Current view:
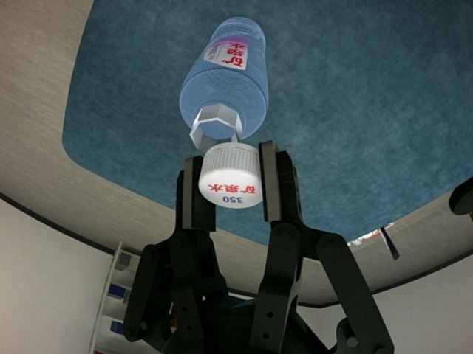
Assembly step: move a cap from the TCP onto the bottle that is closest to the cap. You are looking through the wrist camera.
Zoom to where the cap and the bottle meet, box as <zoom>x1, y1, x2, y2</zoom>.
<zoom>160, 60, 320, 220</zoom>
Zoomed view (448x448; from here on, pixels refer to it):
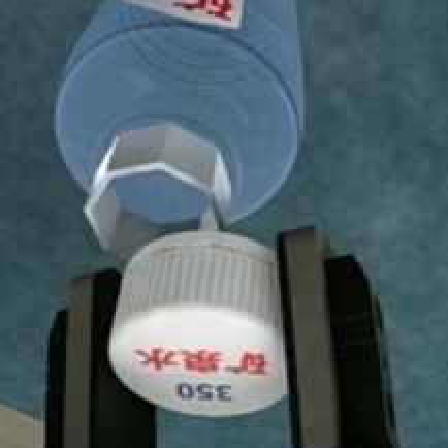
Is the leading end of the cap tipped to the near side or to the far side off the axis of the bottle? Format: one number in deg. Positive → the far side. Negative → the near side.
-3.5
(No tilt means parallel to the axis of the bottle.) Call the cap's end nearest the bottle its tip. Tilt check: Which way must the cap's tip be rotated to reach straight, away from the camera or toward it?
The tip must be rotated 3.5° away from the camera.
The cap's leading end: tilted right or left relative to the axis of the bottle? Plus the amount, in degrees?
Right, 0.1°
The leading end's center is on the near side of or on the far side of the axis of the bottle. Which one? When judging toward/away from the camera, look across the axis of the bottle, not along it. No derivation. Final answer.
Far side
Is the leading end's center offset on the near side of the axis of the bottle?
No
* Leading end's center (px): [212, 294]
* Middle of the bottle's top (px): [154, 220]
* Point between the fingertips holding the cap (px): [208, 298]
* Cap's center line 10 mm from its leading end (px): [206, 338]
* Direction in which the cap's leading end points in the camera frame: [0.10, -0.79, 0.60]
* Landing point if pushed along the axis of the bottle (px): [217, 247]
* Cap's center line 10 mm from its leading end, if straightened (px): [206, 336]
